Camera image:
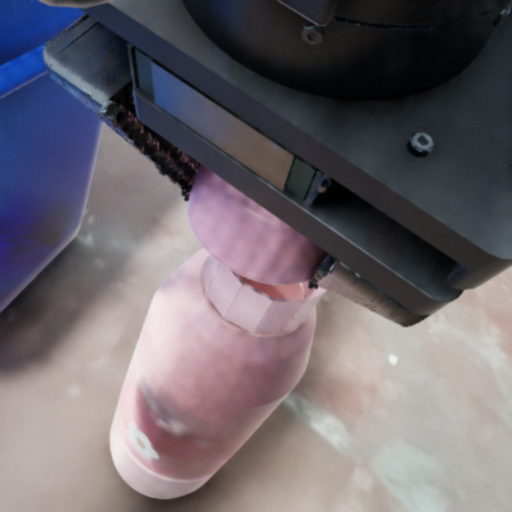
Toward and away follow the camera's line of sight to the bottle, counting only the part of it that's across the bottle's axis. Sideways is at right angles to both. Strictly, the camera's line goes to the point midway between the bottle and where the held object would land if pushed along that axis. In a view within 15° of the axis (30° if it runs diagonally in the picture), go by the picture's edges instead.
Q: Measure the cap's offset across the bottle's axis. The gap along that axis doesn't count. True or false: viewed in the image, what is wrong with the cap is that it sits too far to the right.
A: False
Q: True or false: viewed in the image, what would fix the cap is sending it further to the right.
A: True
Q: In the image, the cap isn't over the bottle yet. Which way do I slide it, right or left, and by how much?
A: Right, 10 mm
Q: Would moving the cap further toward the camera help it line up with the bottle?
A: No
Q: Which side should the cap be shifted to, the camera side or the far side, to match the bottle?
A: The far side, 9 mm.
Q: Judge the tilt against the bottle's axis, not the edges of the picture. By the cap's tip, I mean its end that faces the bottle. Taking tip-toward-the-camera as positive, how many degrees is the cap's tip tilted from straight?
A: 2 degrees
